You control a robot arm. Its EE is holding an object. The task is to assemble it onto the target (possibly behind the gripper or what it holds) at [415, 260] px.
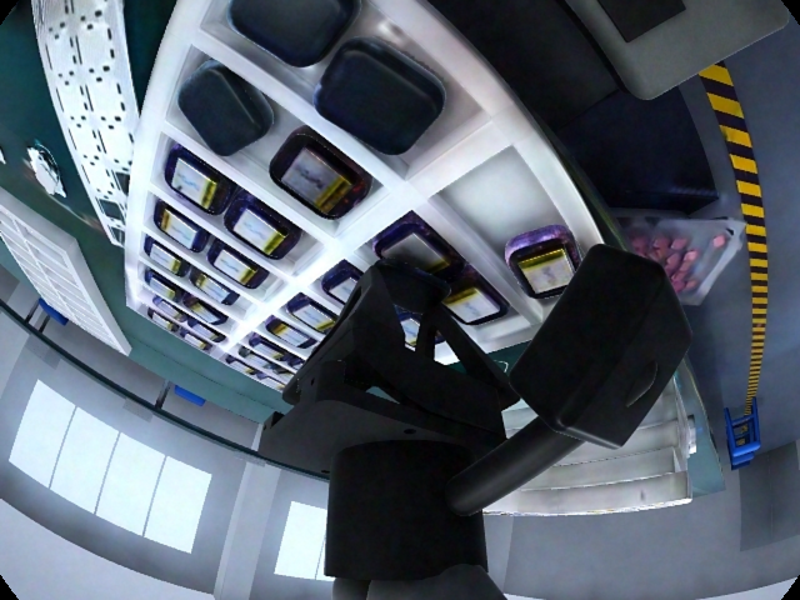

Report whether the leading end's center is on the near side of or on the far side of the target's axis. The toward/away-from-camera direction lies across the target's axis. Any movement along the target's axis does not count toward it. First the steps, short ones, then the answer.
Leading end at (405, 287), target at (415, 260)
Gap along the axis ≈ 4.5 mm
Pushed straight on, it lands at (407, 281)
Its miss has a component of 21.9 px to the far side
Scale that way ≈ 1.16 px/mm
Offset = 21.9 / 1.16 = 18.9 mm
So: Far side
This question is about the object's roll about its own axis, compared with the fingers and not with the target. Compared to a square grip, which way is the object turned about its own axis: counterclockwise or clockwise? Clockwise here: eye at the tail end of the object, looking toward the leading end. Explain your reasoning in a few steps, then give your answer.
Across its leading end, its midline runs from (369, 271) to (440, 301)
Square in the fingers, that would run from (372, 267) to (435, 304)
So it's rolled about 11° counterclockwise
So: Counterclockwise
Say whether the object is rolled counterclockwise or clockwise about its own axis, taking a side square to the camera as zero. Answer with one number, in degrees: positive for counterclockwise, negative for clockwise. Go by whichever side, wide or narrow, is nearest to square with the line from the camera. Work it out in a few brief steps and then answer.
Across its leading end, its midline runs from (369, 271) to (440, 301)
Square to the camera, that would run from (366, 278) to (445, 295)
So it's rolled about 19° clockwise
So: -19
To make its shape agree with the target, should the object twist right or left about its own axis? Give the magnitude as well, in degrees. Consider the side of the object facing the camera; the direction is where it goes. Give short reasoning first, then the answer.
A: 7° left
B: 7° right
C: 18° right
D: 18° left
Across its leading end, its midline runs from (369, 271) to (440, 301)
Matched to the target, that would run from (375, 265) to (432, 306)
So it's rolled about 18° left
So: C
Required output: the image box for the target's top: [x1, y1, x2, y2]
[379, 233, 451, 283]
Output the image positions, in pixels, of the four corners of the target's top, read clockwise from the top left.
(379, 255), (413, 233), (451, 265), (416, 283)
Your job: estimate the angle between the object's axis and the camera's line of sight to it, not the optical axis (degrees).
54
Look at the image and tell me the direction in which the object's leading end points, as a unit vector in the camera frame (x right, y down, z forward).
[0.18, -0.82, 0.55]
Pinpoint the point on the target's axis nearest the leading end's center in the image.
(414, 266)
